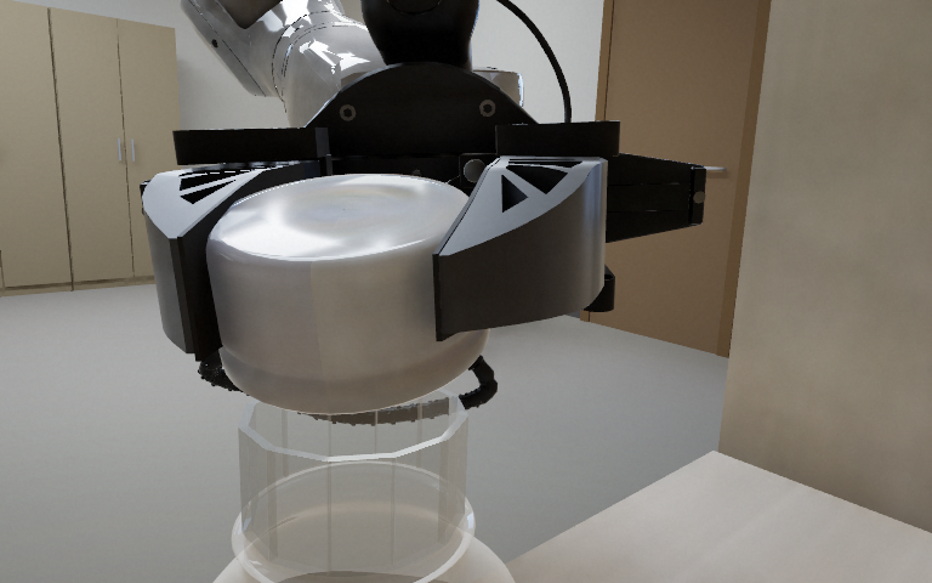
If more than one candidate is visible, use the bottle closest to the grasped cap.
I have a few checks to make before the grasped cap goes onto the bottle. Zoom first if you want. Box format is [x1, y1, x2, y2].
[150, 140, 520, 510]
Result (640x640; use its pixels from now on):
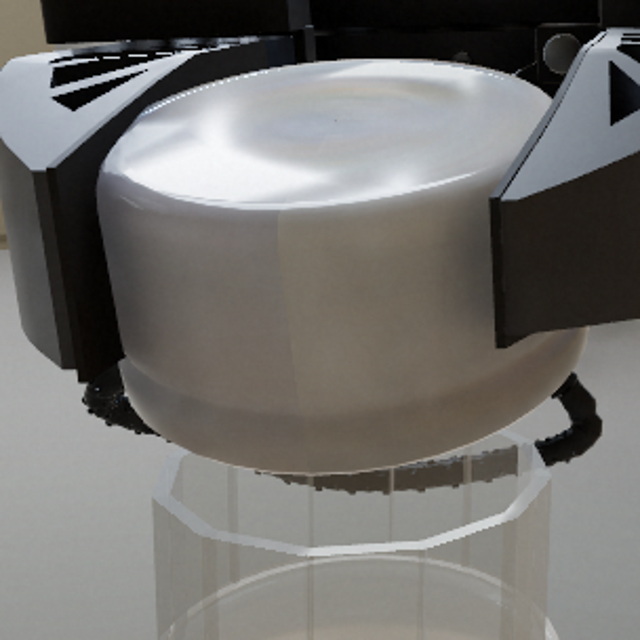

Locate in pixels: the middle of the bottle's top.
(358, 466)

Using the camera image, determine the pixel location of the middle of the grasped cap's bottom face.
(363, 335)

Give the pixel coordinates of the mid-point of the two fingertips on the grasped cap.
(283, 275)

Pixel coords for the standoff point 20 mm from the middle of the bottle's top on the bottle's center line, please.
(359, 251)

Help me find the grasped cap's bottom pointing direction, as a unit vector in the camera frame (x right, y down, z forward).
[0.03, 0.89, 0.46]

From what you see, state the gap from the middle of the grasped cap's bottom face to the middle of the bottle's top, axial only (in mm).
11.8

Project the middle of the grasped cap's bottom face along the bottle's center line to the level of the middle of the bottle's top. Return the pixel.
(362, 458)

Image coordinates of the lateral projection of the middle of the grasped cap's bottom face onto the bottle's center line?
(359, 341)

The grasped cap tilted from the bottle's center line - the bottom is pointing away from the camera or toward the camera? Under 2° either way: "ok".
away

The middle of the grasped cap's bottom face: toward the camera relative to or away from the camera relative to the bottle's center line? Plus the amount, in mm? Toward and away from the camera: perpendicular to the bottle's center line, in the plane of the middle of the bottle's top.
1.9 mm away

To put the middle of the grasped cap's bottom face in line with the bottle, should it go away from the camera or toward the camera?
toward

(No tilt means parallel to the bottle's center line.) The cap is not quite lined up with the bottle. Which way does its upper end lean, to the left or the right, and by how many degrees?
To the left, 6°
